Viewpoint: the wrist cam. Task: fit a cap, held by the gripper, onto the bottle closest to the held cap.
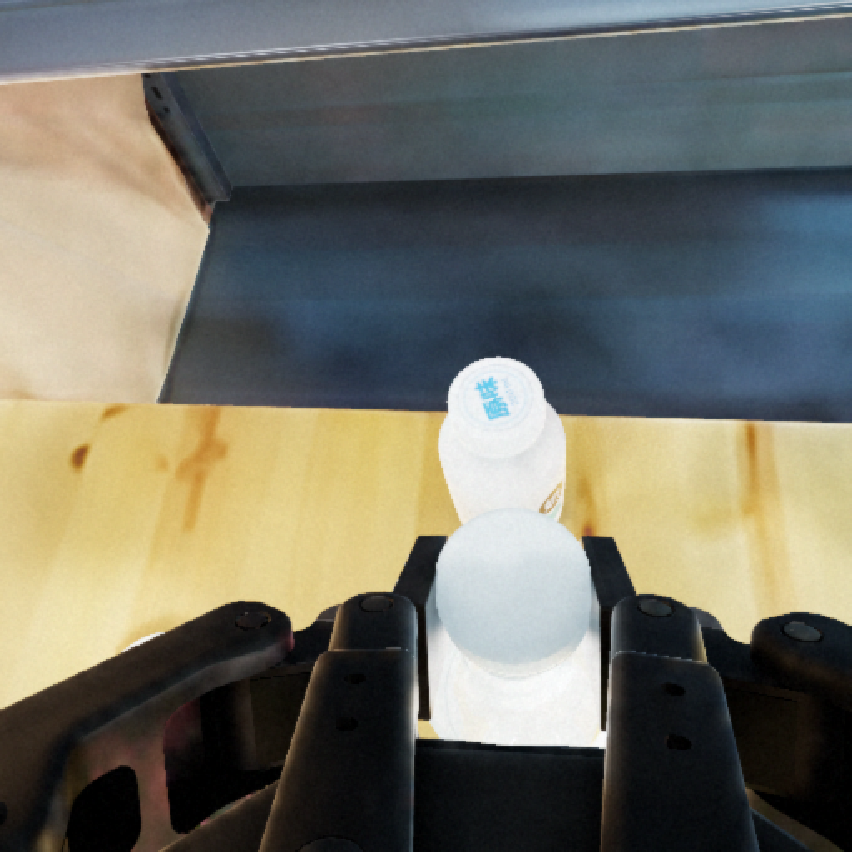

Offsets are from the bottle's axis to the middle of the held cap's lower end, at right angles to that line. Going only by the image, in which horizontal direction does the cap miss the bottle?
Rightward

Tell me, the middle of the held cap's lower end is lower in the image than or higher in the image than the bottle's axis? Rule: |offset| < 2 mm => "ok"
ok
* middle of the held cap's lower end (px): [515, 599]
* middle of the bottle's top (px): [510, 629]
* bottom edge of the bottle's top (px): [513, 685]
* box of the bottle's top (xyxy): [459, 578, 563, 684]
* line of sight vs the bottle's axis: 10 deg
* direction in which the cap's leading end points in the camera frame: [0.16, 0.45, 0.88]

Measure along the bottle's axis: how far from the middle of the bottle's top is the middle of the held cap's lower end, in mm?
Hard to tell when looking along the axis: about 21 to 39 mm. A look from the side would settle it.
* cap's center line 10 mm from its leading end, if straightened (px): [513, 587]
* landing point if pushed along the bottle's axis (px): [520, 626]
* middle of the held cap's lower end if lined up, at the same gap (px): [504, 603]
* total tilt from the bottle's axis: 1 deg
